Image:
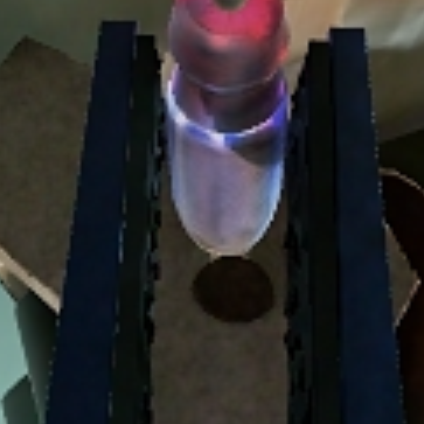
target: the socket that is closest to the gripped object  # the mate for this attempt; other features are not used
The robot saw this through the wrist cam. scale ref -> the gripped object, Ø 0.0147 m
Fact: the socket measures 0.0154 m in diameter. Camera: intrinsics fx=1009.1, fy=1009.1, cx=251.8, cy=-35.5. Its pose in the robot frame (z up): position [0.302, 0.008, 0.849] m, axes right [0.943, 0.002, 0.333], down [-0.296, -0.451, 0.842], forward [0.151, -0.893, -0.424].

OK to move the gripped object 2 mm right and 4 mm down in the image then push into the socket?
No. Tilt the gripped object's rear end 8° down in the image, pivoting on its leading end. Then make that move, and slide it straight in.
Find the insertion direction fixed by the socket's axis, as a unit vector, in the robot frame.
[-0.05, -1.00, 0.00]
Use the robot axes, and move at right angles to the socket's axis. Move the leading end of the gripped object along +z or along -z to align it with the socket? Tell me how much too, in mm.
+z, 5 mm
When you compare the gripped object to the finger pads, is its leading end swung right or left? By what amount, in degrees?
right, 2°
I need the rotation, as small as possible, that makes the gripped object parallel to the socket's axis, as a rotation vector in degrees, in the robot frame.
[8, 0, 1]
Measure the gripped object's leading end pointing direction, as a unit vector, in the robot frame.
[-0.08, -0.99, 0.14]
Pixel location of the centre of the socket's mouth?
(237, 272)
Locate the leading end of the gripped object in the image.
(225, 216)
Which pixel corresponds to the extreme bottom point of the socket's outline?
(236, 324)
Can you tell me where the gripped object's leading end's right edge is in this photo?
(268, 216)
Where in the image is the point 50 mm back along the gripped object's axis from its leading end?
(229, 34)
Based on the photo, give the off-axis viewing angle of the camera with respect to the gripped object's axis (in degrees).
22°
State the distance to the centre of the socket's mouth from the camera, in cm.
16.8 cm
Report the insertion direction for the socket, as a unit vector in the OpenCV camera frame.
[-0.05, 0.47, 0.88]
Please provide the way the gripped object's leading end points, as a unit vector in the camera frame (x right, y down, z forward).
[-0.03, 0.58, 0.81]
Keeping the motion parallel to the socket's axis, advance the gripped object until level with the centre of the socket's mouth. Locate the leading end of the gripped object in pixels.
(222, 244)
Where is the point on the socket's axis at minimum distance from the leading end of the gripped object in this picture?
(241, 247)
